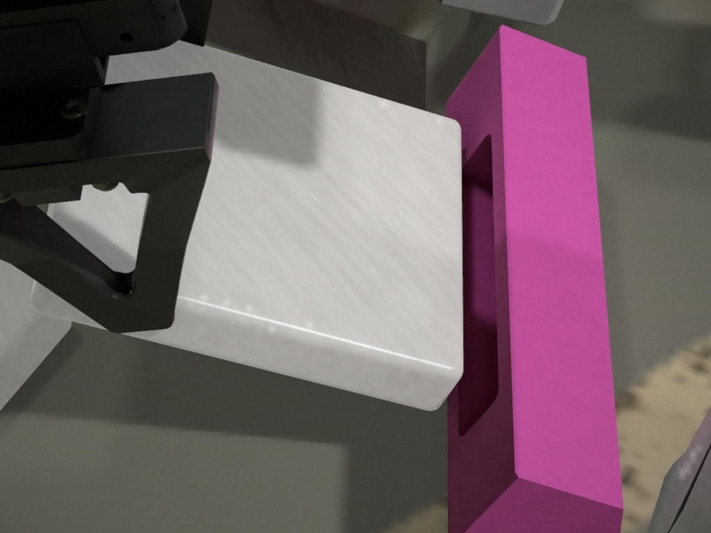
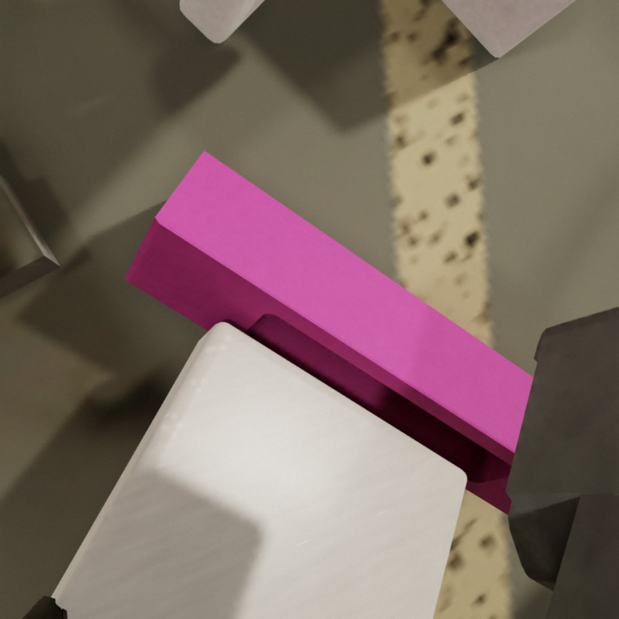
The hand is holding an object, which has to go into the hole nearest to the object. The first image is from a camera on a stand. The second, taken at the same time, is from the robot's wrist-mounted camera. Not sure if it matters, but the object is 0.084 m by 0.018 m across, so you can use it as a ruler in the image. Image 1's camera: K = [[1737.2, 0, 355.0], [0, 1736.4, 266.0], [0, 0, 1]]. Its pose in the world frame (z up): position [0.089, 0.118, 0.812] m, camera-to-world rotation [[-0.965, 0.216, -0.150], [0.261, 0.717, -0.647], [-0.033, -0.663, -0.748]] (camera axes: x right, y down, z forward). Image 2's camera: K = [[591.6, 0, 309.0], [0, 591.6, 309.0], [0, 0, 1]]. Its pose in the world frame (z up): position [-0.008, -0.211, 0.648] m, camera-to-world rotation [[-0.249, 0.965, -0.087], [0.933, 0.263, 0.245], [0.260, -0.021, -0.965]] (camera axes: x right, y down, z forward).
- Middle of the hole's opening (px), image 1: (475, 277)
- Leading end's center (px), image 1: (451, 260)
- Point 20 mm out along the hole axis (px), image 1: (401, 252)
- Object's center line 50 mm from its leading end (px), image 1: (260, 208)
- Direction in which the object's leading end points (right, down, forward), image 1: [0.93, 0.25, 0.25]
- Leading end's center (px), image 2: (338, 405)
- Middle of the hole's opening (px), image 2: (382, 406)
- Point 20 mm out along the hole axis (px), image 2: (361, 471)
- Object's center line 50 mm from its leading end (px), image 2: (266, 587)
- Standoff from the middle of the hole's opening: 3.0 mm
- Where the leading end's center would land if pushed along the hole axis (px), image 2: (342, 396)
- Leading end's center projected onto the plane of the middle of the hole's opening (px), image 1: (462, 264)
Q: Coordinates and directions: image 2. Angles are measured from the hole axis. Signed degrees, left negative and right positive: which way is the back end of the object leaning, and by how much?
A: -2°
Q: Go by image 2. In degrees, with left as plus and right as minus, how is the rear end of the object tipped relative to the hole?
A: +2°
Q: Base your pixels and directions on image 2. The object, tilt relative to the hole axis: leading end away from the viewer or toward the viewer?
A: Toward
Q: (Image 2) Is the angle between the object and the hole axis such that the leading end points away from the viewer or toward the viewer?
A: Toward
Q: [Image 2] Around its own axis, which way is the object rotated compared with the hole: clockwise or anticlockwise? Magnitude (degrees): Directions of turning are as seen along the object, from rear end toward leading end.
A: Clockwise, 1°
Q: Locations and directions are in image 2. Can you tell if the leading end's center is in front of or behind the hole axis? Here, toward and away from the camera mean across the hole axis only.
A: Behind
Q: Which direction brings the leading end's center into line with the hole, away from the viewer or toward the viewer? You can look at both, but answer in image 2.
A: Toward
